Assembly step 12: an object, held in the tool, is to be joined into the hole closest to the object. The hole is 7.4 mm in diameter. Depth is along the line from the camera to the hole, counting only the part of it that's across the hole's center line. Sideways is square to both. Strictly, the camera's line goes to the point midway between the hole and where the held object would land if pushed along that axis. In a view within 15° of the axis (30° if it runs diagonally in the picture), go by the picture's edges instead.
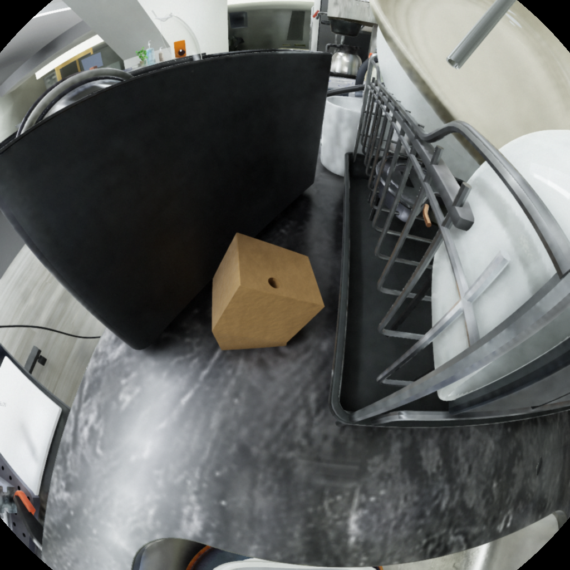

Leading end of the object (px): (453, 63)
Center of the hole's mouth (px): (274, 282)
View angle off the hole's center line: 52.4°
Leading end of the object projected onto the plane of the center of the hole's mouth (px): (278, 283)
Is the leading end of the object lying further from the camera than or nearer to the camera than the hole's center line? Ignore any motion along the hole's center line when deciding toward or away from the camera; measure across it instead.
Further
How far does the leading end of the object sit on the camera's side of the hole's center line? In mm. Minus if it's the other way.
-2
